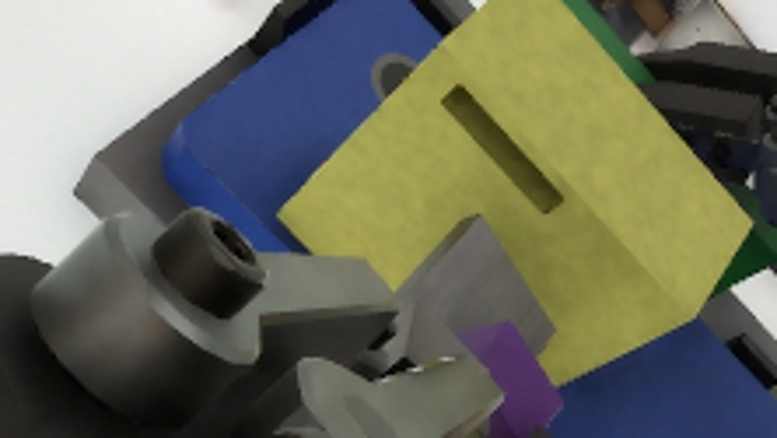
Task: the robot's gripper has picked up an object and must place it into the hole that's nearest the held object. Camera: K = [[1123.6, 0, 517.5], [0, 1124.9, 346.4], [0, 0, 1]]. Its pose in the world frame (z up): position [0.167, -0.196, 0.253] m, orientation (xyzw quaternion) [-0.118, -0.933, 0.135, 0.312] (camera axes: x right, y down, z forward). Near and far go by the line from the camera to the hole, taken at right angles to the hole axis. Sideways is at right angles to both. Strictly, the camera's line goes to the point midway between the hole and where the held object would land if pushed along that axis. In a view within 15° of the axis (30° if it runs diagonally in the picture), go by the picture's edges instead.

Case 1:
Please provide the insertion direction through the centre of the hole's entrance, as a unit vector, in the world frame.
[-0.83, -0.55, 0.00]
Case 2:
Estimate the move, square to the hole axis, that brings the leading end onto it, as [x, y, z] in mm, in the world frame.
[9.4, -14.2, 6.7]
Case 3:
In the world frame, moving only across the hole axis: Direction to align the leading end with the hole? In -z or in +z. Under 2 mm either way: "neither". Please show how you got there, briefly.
Move right ≈ -16.0 mm, along [-0.55, 0.83, 0.14]
Move away from the camera ≈ -9.0 mm, along [-0.07, 0.11, -0.99]
z: -16.0 × 0.14 + -9.0 × -0.99 = 6.7 mm
=> +z
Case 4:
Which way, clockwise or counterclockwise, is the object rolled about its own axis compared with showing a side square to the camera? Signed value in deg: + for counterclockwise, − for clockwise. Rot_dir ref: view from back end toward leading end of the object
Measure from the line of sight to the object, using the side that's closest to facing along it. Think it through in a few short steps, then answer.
Across its leading end, its midline runs from (471, 214) to (548, 333)
Square to the camera, that would run from (453, 228) to (567, 322)
So it's rolled about 25° clockwise
=> -25
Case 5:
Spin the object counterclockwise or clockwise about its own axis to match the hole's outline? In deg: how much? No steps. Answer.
14° counterclockwise
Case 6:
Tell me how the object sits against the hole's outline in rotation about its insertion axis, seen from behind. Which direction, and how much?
Clockwise, 14 degrees
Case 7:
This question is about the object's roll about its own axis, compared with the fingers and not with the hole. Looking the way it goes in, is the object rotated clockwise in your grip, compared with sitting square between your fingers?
Yes
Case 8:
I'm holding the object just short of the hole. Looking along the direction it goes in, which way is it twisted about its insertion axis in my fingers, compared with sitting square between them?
Clockwise
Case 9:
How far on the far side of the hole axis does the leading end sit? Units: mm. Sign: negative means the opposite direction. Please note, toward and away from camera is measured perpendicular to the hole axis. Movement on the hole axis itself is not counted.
9.0
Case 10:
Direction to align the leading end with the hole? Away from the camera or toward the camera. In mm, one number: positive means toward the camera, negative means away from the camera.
9.0
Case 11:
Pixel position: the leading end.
(510, 275)
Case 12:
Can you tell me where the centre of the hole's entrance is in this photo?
(503, 151)
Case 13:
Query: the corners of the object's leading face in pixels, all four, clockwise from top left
(460, 218), (482, 210), (559, 330), (536, 335)
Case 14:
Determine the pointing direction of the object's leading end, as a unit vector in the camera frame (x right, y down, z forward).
[0.47, -0.61, 0.64]
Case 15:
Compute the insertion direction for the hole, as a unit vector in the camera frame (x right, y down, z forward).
[0.48, -0.63, 0.61]
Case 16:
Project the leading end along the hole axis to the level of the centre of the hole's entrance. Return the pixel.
(545, 233)
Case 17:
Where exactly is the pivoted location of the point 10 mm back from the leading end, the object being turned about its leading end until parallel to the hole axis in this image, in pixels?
(483, 308)
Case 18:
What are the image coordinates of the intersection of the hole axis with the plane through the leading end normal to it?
(465, 191)
